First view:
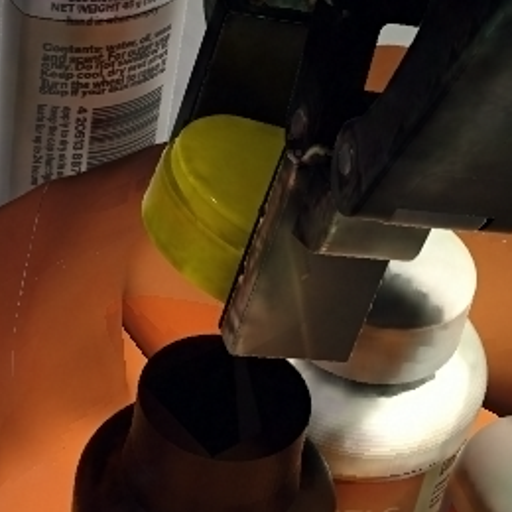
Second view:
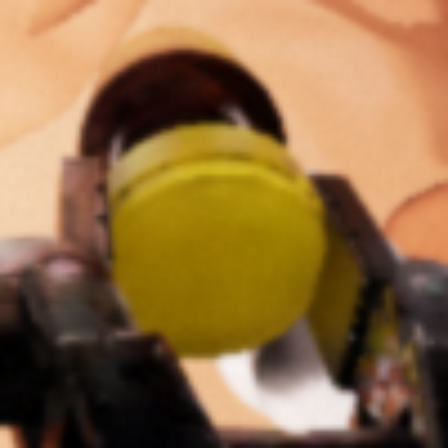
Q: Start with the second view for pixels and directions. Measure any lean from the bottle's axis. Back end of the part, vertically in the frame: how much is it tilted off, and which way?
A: 19°, down
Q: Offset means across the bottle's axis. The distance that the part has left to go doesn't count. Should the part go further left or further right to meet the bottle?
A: left
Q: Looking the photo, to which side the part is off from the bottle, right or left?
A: Right
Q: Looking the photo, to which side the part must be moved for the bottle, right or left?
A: Left
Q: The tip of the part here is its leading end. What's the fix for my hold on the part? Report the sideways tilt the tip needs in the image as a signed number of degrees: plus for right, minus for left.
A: 3°
